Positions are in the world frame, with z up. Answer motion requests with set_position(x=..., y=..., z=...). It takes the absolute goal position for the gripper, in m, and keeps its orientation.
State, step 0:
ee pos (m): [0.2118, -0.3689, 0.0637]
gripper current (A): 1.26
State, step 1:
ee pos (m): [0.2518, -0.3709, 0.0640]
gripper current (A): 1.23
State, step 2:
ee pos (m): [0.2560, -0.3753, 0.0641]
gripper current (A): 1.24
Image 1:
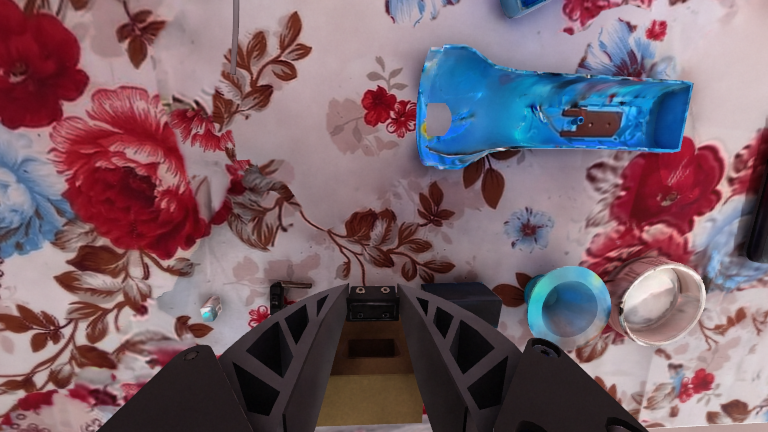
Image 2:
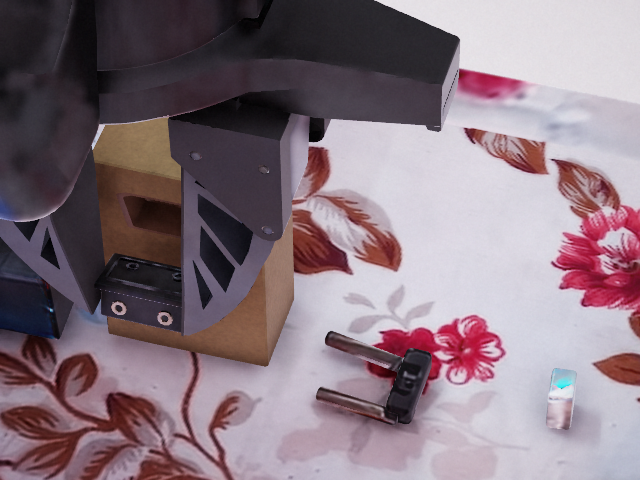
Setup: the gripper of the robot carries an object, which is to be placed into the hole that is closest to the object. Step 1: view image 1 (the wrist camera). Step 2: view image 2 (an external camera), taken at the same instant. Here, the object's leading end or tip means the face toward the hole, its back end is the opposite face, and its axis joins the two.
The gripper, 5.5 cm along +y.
set_position(x=0.2560, y=-0.3203, z=0.0641)
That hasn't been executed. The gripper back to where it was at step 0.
set_position(x=0.2118, y=-0.3689, z=0.0637)
